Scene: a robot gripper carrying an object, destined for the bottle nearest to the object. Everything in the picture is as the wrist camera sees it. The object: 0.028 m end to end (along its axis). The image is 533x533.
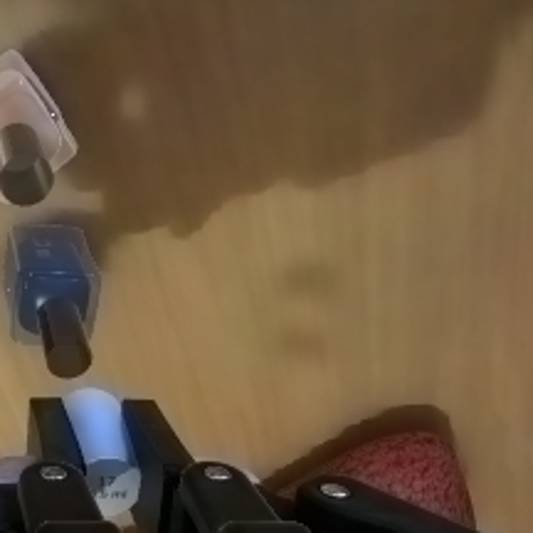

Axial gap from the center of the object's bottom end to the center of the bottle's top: 28.2 mm
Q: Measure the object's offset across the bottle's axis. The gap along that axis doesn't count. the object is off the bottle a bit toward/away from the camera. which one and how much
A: toward, 1.7 mm
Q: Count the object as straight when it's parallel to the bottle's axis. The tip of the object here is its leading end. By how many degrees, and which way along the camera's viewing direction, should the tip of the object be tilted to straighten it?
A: 5° toward the camera
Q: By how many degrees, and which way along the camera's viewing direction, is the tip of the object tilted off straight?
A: 5° away from the camera
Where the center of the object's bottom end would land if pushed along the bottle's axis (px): (69, 354)
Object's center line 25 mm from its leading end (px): (103, 481)
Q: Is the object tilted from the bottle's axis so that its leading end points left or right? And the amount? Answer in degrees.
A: Right, 1°
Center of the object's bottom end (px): (86, 417)
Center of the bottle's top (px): (69, 360)
